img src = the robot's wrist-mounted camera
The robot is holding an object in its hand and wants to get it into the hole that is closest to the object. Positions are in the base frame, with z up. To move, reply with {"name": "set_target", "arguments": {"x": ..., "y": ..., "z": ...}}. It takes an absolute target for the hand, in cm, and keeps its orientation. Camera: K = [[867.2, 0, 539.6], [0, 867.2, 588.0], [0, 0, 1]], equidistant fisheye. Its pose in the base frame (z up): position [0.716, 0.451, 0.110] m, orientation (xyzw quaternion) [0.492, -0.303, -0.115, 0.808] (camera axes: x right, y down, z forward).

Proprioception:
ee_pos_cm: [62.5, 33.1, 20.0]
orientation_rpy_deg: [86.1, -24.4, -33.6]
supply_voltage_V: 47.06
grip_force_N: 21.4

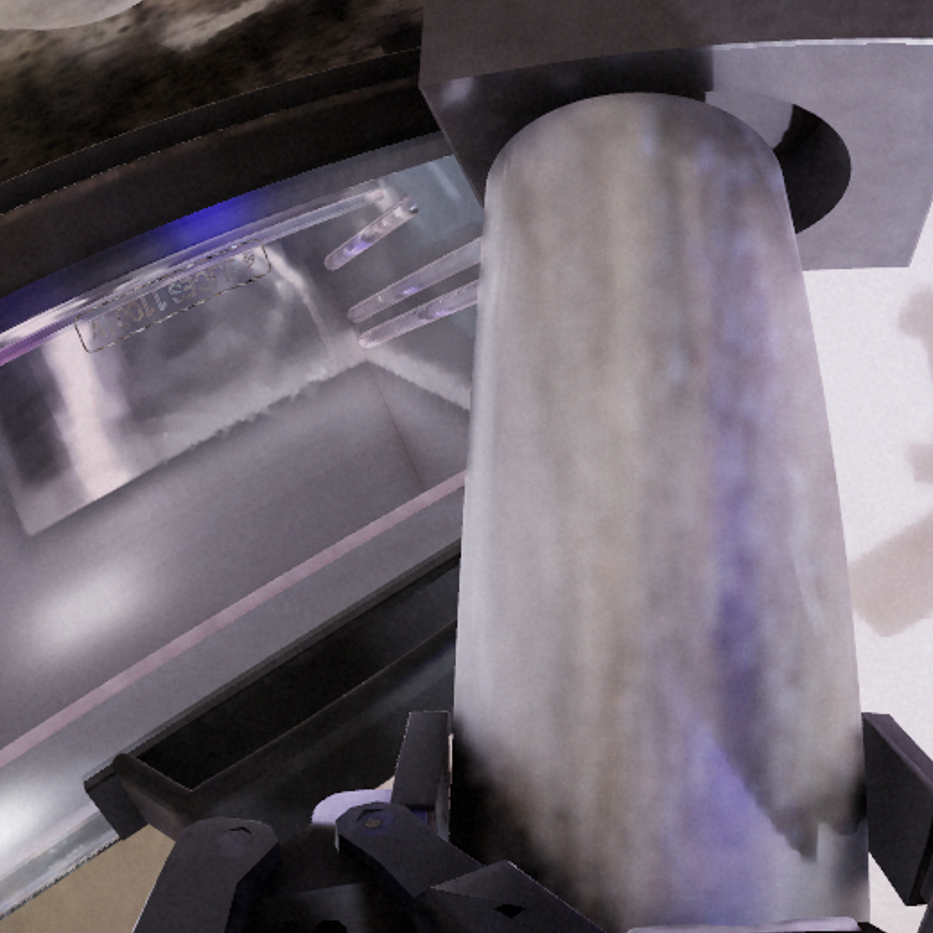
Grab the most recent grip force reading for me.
21.4 N
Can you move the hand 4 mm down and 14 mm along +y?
{"name": "set_target", "arguments": {"x": 62.5, "y": 34.5, "z": 19.6}}
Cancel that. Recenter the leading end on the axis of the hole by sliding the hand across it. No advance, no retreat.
{"name": "set_target", "arguments": {"x": 63.7, "y": 31.7, "z": 21.0}}
